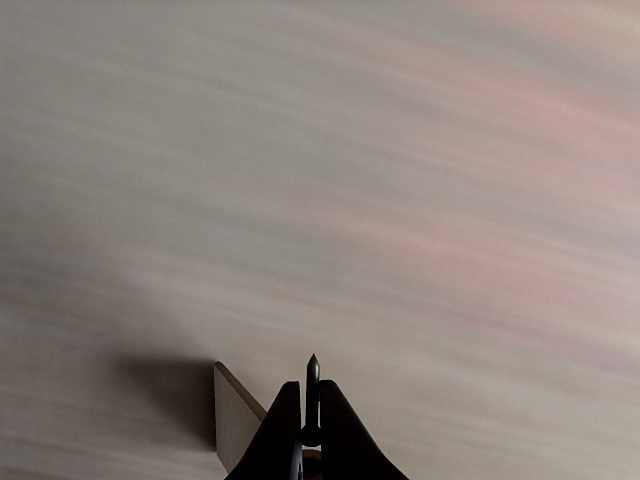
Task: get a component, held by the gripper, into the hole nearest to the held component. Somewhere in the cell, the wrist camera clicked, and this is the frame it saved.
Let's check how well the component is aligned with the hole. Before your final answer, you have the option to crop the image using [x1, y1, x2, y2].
[180, 270, 390, 480]
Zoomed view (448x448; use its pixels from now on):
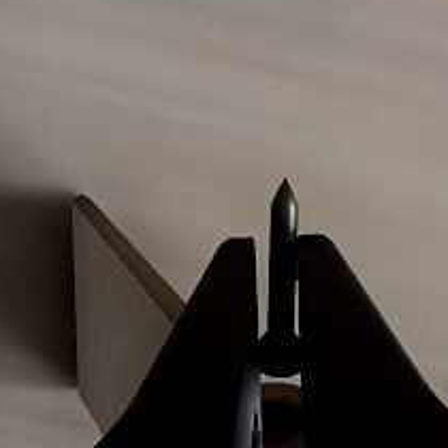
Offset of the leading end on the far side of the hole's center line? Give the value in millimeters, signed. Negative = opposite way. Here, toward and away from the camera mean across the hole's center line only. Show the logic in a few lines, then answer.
Leading end at (279, 359), hole at (274, 421)
Gap along the axis ≈ 8.9 mm
Pushed straight in, it lands at (278, 434)
Its miss has a component of 13.0 px towards the camera
Scale that way ≈ 6.71 px/mm
Offset = 13.0 / 6.71 = 1.9 mm
So: -1.9
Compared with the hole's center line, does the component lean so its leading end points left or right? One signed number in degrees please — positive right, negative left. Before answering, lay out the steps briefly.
Leading end at (279, 359)
20 mm back along its center line: (285, 176)
If it were straight, that would be at (283, 179)
The difference has a component of 1.8 px right
At about 10.38 px/mm, that's 1.8 / 10.38 = 0.2 mm
Its rear end leans asin(0.2 / 20) = 1° that way, so its leading end points left
So: -1
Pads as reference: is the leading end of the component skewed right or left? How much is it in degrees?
left, 3 deg
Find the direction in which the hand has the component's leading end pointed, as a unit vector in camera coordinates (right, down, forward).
[-0.03, 0.97, 0.23]
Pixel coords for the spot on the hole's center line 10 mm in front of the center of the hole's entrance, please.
(276, 338)
